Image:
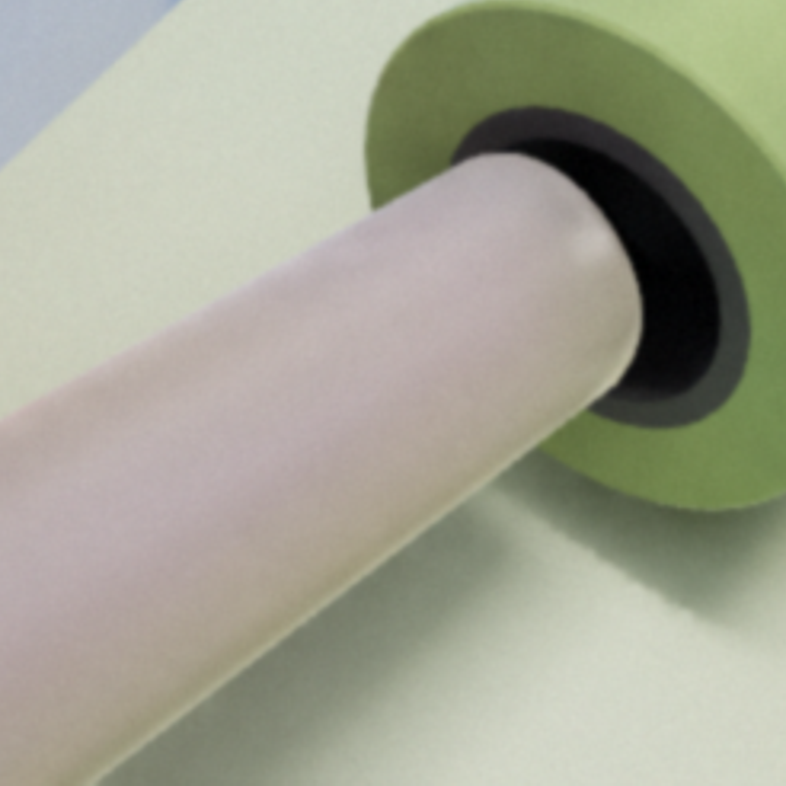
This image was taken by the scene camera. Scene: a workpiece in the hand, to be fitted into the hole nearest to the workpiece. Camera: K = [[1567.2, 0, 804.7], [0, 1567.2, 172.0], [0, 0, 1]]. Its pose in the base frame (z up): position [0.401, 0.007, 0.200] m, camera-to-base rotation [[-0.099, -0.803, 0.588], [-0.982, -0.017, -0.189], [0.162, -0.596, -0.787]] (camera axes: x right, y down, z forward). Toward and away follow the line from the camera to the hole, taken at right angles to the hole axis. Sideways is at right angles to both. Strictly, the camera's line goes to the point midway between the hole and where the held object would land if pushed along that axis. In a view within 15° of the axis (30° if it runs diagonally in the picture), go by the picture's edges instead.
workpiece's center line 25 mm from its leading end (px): [384, 376]
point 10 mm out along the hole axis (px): [538, 322]
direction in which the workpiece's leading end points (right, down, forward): [0.57, -0.41, 0.71]
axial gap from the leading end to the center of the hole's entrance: 2.8 mm
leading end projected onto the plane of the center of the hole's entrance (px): [565, 254]
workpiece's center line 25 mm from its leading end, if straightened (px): [404, 394]
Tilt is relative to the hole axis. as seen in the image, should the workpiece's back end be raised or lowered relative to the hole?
it should be lowered.
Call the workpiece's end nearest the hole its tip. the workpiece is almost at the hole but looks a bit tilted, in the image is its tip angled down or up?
its tip is angled down.
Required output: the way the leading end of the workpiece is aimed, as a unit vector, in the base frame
[0.69, -0.69, -0.23]
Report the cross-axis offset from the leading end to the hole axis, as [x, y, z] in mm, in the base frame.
[-2.5, -2.9, -0.5]
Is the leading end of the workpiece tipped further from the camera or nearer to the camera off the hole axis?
nearer
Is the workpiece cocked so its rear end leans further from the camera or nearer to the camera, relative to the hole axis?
further
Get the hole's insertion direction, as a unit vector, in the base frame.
[0.77, -0.60, -0.22]
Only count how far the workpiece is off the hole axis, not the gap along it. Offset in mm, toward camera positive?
-1.0 mm
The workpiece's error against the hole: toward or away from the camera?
Away
